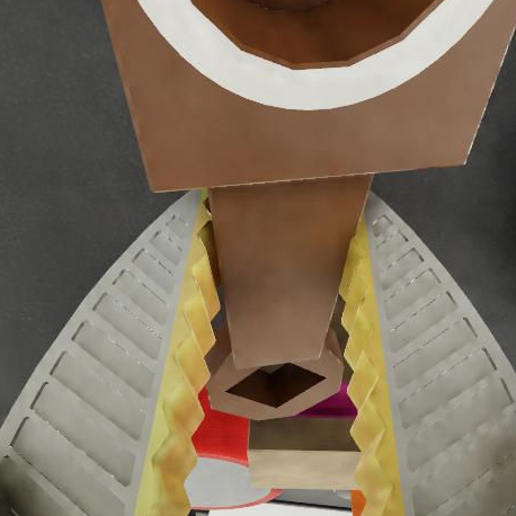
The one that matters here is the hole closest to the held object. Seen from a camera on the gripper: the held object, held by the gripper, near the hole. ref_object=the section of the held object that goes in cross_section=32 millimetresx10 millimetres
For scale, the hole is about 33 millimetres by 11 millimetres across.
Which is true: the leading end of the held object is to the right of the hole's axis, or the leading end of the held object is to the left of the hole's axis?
Left
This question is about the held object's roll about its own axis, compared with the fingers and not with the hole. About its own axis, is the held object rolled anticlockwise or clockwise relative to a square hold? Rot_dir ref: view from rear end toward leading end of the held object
Anticlockwise
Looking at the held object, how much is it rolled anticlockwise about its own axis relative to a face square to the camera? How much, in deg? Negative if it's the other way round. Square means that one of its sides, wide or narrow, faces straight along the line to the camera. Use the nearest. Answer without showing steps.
8
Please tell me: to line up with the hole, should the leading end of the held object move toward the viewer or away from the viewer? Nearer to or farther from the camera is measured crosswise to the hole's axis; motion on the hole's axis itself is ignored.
Away
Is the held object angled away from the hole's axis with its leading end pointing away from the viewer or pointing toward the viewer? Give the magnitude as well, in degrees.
0 degrees
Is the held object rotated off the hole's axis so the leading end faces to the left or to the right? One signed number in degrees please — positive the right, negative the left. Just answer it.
0
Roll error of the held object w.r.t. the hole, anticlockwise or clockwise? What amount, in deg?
Anticlockwise, 10 degrees
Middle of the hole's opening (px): (326, 399)
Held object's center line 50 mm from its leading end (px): (272, 275)
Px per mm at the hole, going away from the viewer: 2.8
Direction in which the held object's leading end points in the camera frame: [0.00, 0.68, 0.73]
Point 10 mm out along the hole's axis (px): (329, 384)
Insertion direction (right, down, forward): [0.01, 0.69, 0.73]
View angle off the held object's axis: 27 degrees
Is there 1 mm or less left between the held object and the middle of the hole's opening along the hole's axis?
No
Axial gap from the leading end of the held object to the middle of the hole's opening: 22.5 mm
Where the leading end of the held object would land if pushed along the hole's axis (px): (274, 435)
